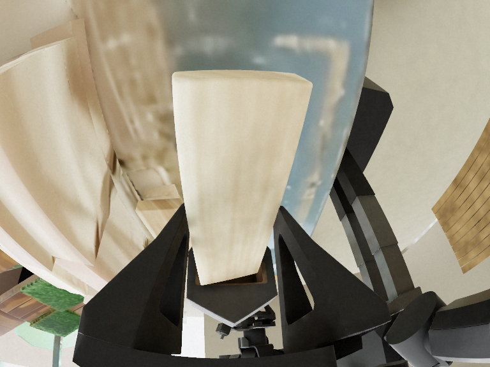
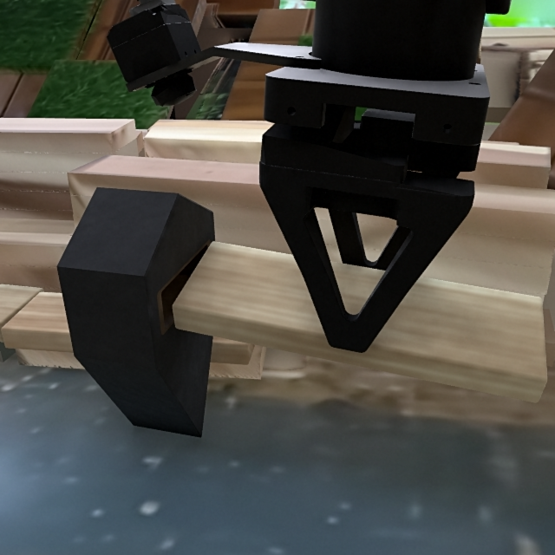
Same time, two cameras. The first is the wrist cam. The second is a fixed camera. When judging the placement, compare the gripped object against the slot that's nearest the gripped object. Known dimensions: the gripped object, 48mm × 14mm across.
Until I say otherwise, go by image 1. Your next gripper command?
Swing the gripped object's back end 4° toward the viewer, pivoting on its leading end. Roll it 13° clockwise, as seen from its back end. Shift the gripped object 3 mm to the right. Then guide it straight in.
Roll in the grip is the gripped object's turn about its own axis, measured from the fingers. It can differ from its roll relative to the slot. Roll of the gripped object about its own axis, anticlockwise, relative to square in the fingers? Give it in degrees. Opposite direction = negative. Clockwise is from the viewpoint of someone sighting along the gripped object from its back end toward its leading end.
+15
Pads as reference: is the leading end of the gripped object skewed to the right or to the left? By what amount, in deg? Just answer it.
0°
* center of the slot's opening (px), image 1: [231, 273]
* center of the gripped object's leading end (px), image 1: [227, 272]
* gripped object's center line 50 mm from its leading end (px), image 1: [230, 240]
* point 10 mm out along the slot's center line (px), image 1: [231, 269]
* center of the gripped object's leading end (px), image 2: [194, 282]
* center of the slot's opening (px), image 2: [187, 283]
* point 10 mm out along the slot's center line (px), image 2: [208, 286]
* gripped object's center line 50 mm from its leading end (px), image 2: [301, 302]
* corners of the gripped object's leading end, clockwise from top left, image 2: [211, 239], [214, 263], [174, 329], [170, 305]
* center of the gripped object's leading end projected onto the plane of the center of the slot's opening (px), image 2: [190, 282]
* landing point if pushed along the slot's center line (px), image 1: [227, 273]
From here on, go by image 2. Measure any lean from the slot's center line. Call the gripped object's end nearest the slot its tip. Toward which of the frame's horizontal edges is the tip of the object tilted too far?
Toward the top edge
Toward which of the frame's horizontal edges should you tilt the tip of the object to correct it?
Toward the bottom edge
